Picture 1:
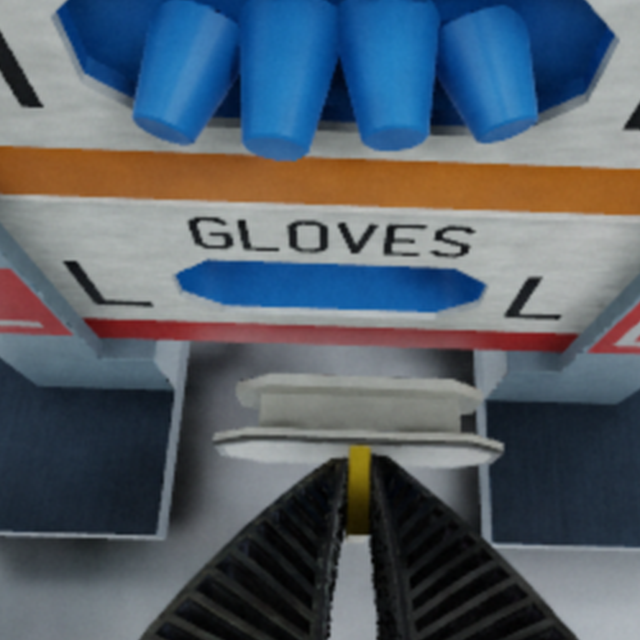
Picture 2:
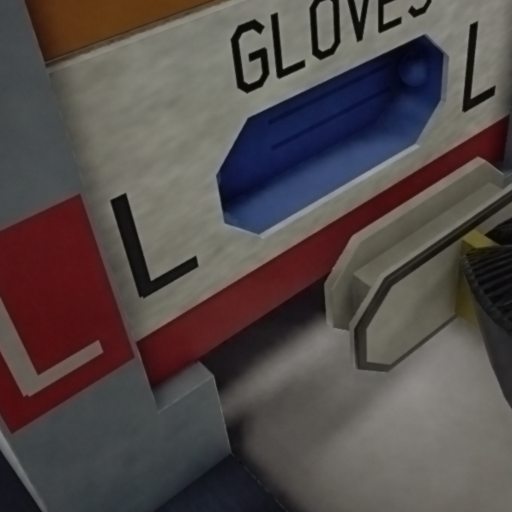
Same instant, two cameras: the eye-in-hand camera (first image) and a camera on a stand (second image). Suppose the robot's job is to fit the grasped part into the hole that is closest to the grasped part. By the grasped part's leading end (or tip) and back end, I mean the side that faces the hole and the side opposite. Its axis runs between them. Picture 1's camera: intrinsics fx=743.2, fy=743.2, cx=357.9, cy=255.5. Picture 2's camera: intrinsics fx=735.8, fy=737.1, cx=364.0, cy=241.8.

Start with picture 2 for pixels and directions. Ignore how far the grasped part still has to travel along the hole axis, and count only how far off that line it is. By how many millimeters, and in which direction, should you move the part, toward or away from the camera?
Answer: 21.3 mm toward the camera
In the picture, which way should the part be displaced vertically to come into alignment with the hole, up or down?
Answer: Up
